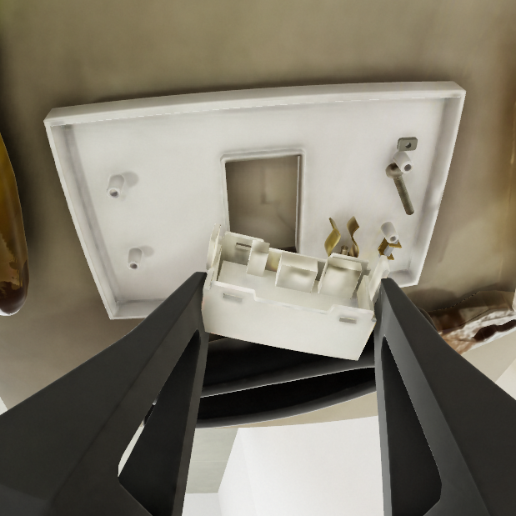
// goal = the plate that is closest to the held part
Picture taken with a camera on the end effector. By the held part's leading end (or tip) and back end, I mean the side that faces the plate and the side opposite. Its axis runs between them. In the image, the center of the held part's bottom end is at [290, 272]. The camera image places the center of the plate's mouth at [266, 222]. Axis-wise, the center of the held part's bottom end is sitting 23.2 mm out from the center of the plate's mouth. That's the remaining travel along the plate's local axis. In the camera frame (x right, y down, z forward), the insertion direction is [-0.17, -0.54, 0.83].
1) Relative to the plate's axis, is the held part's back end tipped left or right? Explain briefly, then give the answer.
Leading end at [290, 272]
10 mm back along its center line: [288, 296]
If it were straight, that would be at [296, 299]
The difference has a component of 7.5 px left
At about 3.85 px/mm, that's 7.5 / 3.85 = 1.9 mm
Its back end leans asin(1.9 / 10) = 11° that way, so its leading end points right
=> left
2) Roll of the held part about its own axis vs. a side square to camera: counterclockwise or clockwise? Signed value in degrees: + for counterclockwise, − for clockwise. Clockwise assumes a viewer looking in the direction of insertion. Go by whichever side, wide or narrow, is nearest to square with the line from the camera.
-9
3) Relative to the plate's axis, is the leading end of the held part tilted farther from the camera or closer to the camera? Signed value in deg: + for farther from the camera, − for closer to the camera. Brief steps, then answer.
Leading end at [290, 272]
10 mm back along its center line: [288, 296]
If it were straight, that would be at [296, 299]
The difference has a component of 4.3 px closer to the camera
At about 2.43 px/mm, that's 4.3 / 2.43 = 1.8 mm
Its back end leans asin(1.8 / 10) = 10° that way, so its leading end points farther from the camera
=> 10
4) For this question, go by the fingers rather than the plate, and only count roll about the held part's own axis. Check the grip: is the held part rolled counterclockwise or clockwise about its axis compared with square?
clockwise
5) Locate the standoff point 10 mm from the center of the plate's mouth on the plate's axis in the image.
[270, 243]
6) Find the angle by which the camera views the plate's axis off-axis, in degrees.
40
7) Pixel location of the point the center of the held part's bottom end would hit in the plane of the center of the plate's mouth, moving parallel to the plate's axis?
[277, 220]
